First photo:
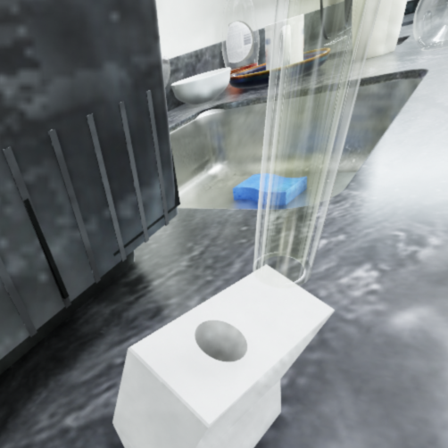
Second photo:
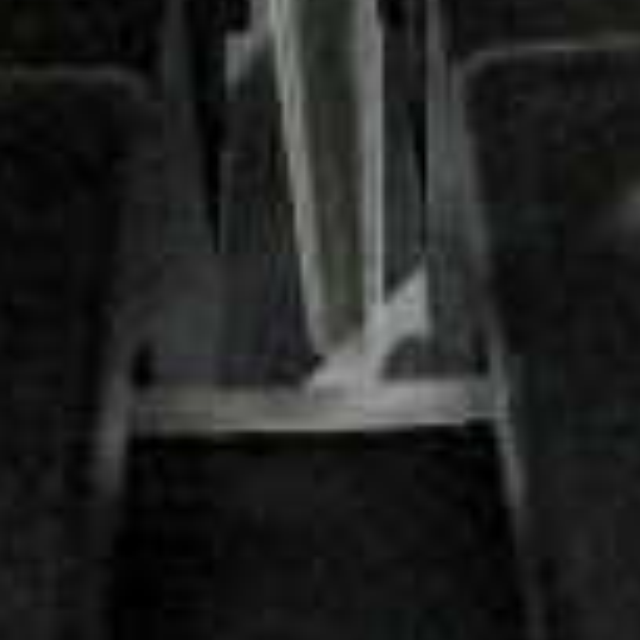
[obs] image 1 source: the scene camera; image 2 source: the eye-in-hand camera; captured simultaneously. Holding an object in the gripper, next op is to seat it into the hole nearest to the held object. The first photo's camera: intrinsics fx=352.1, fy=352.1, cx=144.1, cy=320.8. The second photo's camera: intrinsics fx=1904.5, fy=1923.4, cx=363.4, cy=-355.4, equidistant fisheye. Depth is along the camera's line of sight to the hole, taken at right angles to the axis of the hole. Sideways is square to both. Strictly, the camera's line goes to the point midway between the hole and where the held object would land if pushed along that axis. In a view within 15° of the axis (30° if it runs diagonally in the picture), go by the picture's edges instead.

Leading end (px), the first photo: [281, 270]
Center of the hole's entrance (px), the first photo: [221, 339]
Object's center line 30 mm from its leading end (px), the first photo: [313, 80]
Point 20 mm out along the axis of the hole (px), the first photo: [254, 272]
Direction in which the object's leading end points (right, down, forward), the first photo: [0.16, 0.66, 0.74]
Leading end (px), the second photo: [345, 332]
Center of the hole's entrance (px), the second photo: [418, 372]
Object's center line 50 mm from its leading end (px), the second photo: [338, 219]
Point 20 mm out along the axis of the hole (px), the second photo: [376, 343]
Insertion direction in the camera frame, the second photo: [0.33, 0.54, 0.78]
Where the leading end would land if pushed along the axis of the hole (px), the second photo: [394, 365]
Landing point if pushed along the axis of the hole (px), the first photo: [238, 346]

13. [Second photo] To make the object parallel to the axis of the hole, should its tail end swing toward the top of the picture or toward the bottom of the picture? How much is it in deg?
Down, 1.5°

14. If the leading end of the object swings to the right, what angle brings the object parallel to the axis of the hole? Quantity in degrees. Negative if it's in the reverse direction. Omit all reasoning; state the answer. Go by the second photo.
+18.5

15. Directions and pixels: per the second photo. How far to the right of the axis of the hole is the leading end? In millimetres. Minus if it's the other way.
-3.8

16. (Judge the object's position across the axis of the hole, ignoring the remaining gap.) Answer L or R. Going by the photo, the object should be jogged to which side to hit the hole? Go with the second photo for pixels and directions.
R

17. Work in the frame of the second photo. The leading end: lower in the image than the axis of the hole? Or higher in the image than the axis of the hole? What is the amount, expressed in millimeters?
Higher, 1.4 mm
